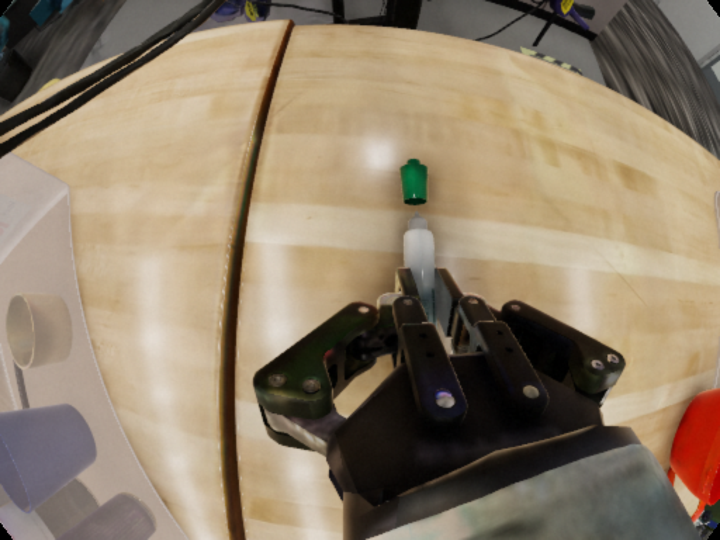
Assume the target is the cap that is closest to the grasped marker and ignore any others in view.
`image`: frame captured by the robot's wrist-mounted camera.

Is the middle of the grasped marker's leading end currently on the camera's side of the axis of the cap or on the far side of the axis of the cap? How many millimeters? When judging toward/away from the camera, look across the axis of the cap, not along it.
Unclear from this view: probably between 1.0 mm to the camera's side and 11.0 mm to the far side. I'd look again from closer, or from another side.
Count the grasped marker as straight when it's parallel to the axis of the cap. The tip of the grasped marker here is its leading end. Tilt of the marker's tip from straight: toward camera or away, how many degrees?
Away, 11°
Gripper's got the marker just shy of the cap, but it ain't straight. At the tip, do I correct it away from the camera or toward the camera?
Toward
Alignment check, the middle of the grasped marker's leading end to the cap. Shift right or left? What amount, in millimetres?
Left, 0.6 mm
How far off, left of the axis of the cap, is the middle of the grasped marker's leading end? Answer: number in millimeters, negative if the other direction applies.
-0.6
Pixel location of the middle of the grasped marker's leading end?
[416, 211]
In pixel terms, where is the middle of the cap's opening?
[415, 201]
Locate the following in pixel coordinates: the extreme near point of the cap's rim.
[415, 197]
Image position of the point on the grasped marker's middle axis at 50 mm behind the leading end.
[421, 291]
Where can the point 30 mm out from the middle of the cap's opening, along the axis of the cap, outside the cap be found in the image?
[416, 250]
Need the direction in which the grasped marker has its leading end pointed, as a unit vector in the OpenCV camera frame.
[0.01, -0.96, 0.29]
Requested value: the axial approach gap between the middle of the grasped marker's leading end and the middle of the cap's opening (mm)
5.7 mm
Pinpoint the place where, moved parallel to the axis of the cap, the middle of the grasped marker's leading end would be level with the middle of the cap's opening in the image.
[416, 202]
